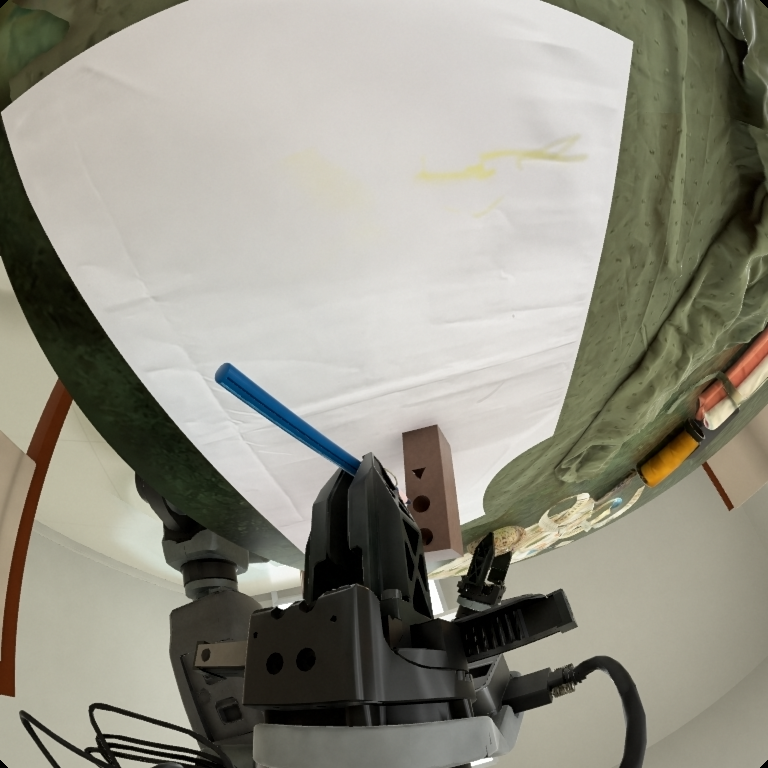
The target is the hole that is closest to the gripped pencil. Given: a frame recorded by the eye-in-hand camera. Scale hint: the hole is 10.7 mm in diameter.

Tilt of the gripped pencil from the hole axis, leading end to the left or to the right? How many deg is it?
right, 4.2 deg
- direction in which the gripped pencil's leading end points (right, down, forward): [0.46, 0.52, 0.72]
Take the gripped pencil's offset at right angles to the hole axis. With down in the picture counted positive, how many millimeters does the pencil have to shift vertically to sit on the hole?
-3.7 mm
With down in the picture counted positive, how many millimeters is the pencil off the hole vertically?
3.7 mm
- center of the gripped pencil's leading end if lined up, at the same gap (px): [413, 496]
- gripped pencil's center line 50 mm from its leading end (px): [363, 473]
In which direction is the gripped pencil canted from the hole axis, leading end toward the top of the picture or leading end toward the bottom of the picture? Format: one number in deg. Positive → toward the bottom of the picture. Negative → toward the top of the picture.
-0.8
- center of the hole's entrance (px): [421, 503]
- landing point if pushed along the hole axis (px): [418, 510]
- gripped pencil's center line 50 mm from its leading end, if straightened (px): [371, 470]
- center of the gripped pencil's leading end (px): [410, 503]
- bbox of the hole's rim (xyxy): [412, 495, 430, 512]
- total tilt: 4.3 deg
